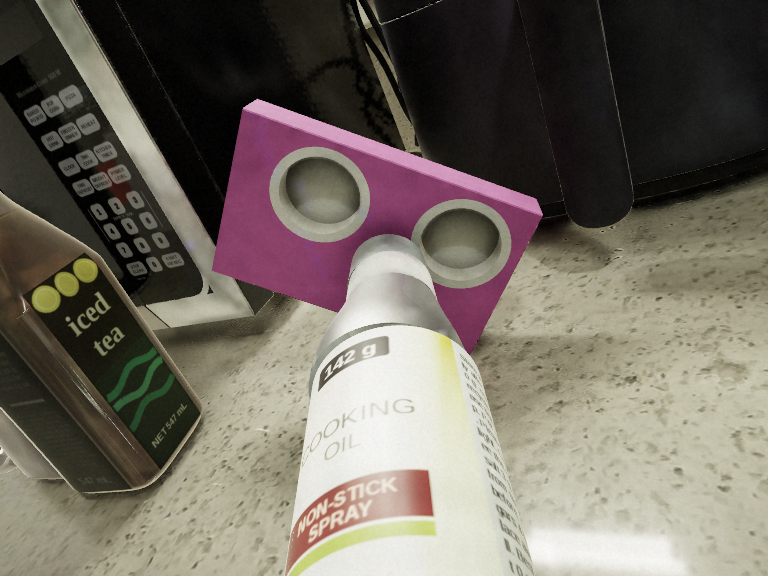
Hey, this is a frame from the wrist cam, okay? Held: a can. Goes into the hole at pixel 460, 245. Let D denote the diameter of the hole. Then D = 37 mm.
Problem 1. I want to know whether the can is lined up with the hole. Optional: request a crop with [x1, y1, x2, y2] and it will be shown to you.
[170, 120, 560, 510]
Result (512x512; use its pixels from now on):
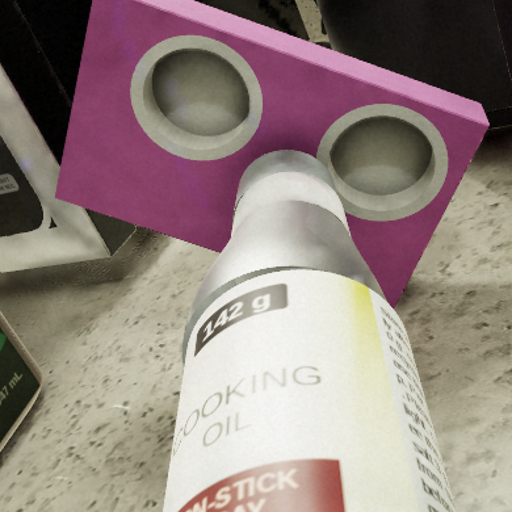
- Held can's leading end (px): [286, 192]
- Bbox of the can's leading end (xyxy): [238, 148, 334, 233]
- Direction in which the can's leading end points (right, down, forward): [-0.02, -0.48, 0.88]
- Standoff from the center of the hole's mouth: 9.4 mm
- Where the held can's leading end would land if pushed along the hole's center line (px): [288, 180]
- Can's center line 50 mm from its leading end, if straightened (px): [271, 271]

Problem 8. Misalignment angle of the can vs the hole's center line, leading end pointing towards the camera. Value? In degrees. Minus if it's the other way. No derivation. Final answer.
-0.7

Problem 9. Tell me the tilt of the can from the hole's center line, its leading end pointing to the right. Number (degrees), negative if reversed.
-6.6

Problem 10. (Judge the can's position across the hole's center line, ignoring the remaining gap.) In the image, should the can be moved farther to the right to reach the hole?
Yes

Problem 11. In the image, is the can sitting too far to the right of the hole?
No

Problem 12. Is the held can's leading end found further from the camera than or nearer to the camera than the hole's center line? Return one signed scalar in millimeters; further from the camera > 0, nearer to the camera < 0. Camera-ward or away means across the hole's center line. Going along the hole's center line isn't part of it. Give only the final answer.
+8.3
